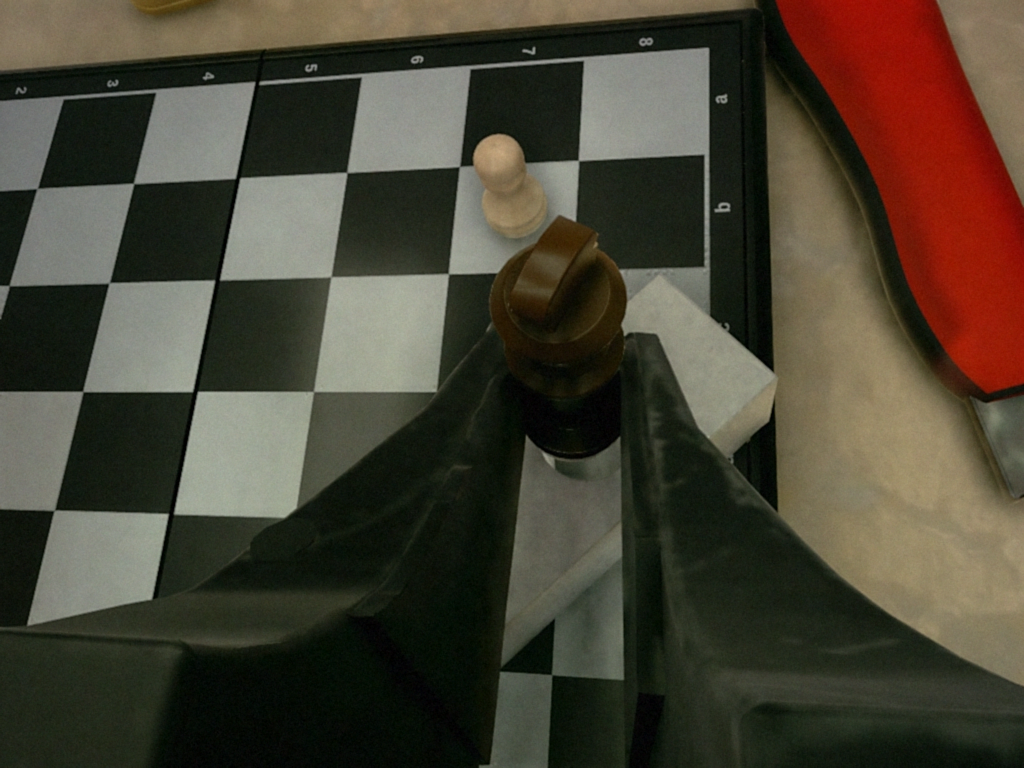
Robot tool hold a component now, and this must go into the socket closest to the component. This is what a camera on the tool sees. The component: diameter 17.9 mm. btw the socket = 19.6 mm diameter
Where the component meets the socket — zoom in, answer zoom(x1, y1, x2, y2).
zoom(260, 190, 690, 620)
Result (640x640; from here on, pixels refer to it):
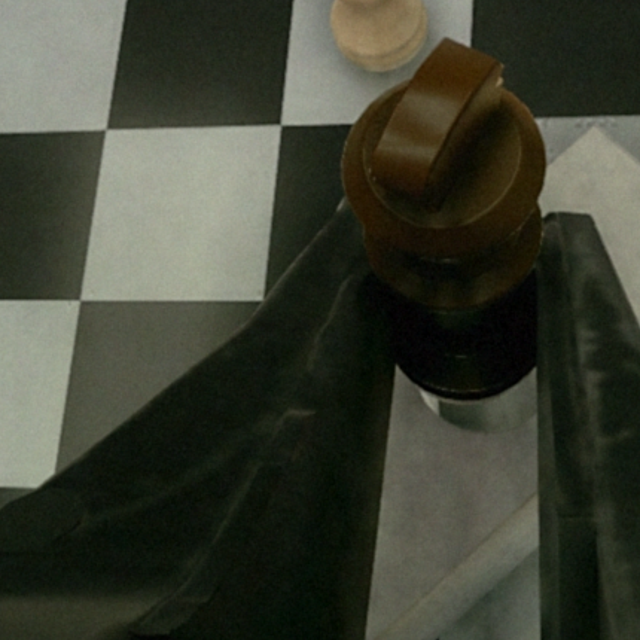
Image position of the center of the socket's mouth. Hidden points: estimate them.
(487, 359)
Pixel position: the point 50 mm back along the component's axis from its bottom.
(438, 129)
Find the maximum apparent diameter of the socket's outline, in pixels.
149 px
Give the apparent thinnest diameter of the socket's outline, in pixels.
141 px
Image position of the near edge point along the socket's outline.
(514, 427)
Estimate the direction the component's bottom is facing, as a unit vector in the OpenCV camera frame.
[0.11, 0.35, 0.93]
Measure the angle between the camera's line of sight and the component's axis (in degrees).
19°
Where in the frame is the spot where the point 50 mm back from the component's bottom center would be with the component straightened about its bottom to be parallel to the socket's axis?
(385, 134)
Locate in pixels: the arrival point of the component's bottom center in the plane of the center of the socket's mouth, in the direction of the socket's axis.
(494, 396)
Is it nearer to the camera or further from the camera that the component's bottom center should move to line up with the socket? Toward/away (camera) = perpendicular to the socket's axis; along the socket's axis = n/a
further
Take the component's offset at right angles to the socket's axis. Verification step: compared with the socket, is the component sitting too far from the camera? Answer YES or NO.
NO
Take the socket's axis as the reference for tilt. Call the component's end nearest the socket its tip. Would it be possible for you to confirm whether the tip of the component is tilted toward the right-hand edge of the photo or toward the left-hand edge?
It is tilted toward the left-hand edge.
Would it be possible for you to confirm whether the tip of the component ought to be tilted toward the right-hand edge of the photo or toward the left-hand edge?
It ought to be tilted toward the right-hand edge.
